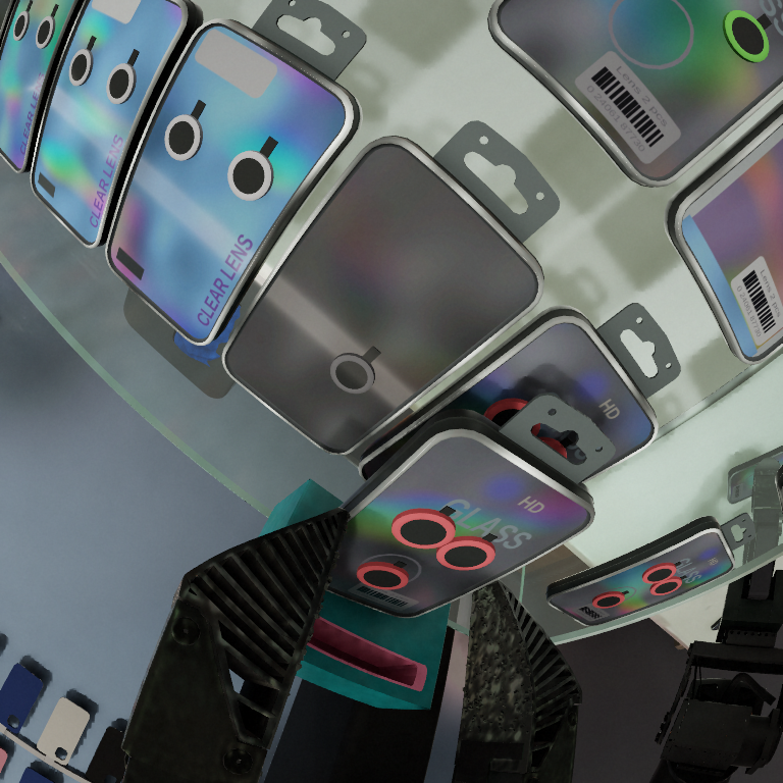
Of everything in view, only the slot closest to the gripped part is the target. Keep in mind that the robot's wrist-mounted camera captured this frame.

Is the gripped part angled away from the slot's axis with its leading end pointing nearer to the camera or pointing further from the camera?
further

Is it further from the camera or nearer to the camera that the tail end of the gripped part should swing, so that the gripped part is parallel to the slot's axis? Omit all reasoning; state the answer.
further

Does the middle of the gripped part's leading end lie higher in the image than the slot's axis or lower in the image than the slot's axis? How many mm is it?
25.6 mm higher

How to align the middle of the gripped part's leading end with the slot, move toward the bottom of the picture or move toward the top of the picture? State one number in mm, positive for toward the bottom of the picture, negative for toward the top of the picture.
25.6

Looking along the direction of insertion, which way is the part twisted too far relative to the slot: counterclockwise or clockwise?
counterclockwise

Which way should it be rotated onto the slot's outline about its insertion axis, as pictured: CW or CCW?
CW
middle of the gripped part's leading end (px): (349, 591)
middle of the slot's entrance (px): (361, 654)
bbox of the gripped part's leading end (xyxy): [293, 560, 400, 616]
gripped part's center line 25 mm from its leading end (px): (385, 570)
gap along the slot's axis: 3.7 mm
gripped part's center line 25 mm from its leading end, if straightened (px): (390, 577)
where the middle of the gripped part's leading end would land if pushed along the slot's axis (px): (344, 592)
